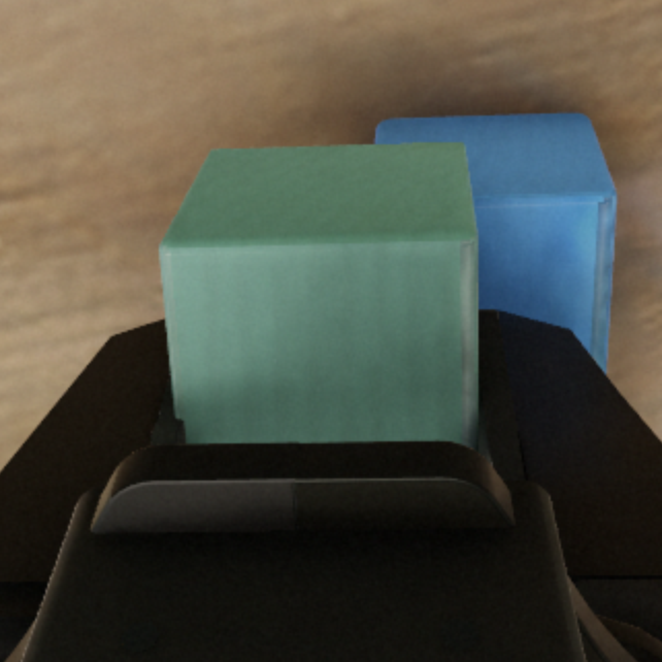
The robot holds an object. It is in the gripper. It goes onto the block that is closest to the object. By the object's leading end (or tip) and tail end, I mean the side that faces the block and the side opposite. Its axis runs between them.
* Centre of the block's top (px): (490, 409)
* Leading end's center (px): (345, 378)
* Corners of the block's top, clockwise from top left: (368, 199), (619, 194), (595, 591), (381, 592)
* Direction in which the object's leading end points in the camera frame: [0.04, -0.32, 0.95]
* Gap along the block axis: 2.9 mm
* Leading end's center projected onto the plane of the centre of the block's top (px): (346, 365)
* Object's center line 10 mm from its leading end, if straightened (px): (343, 424)
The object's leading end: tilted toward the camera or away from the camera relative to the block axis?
Away
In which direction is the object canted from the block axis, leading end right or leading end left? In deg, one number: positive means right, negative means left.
-1
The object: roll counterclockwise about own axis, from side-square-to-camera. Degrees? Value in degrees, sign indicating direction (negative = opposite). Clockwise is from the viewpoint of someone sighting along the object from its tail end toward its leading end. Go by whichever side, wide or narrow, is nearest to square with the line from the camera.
5
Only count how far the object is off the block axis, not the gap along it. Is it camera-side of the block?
Yes.
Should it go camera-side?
No.
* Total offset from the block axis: 19.6 mm
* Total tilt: 4°
